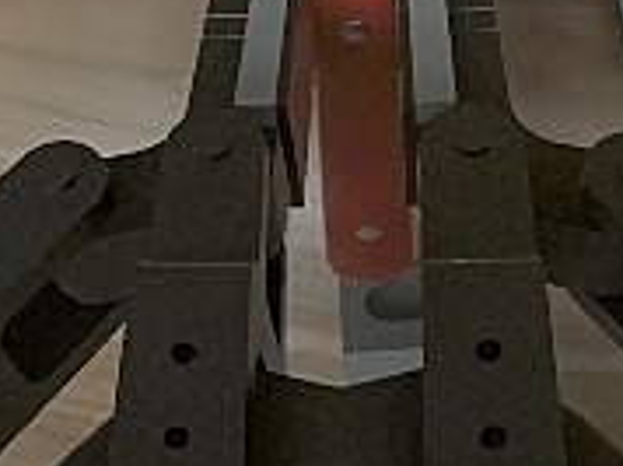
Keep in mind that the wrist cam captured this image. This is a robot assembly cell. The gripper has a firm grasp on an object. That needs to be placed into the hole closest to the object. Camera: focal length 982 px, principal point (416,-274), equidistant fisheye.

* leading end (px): (372,271)
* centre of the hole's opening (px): (407,300)
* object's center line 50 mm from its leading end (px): (359,92)
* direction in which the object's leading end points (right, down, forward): [0.01, 0.93, 0.37]
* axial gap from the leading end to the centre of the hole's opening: 18 mm
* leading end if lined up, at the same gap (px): (403,246)
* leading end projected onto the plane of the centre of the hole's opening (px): (378,324)
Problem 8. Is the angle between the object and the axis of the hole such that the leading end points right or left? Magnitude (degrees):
left, 1°
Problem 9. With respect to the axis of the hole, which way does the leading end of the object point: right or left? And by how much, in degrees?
left, 1°
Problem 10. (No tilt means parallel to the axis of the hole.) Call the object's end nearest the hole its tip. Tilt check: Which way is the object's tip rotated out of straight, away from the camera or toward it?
The tip is rotated 5° away from the camera.
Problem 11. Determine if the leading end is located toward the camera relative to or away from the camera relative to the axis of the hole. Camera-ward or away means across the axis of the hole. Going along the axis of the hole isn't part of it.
toward
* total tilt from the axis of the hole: 5°
